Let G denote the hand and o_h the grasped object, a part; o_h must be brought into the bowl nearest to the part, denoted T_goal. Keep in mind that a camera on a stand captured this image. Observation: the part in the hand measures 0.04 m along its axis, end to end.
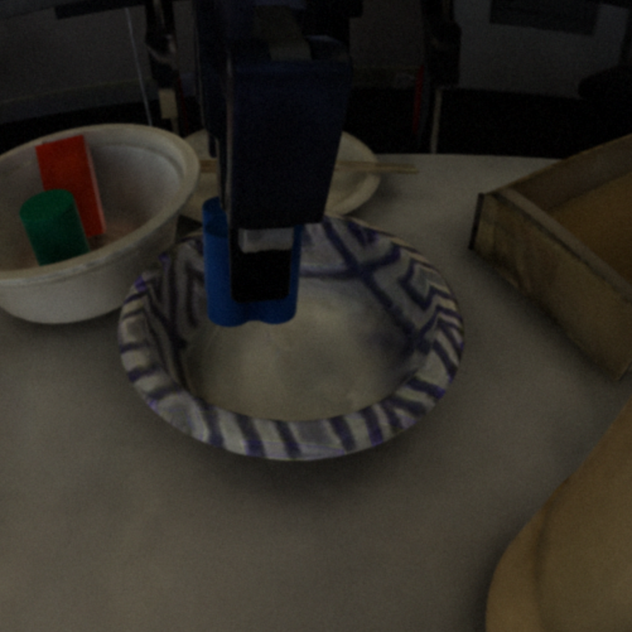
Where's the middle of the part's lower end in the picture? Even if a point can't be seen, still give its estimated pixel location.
(249, 298)
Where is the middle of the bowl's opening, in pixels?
(291, 298)
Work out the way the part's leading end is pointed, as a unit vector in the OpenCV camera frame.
[0.05, 0.73, 0.68]
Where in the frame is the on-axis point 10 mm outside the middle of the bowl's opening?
(291, 281)
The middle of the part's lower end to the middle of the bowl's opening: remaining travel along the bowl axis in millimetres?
5.3 mm
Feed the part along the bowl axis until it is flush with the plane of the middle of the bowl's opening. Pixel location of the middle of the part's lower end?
(250, 308)
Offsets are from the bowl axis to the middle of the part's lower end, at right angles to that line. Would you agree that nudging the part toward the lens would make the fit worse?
Yes
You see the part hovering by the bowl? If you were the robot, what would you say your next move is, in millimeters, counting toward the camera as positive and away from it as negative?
-5.0 mm
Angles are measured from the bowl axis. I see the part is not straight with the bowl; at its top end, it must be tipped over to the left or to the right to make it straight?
It must be tipped to the left.
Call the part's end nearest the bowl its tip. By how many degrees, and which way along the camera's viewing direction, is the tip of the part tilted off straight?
7° toward the camera
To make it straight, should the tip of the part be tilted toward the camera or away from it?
The tip should be tilted 7° away from the camera.
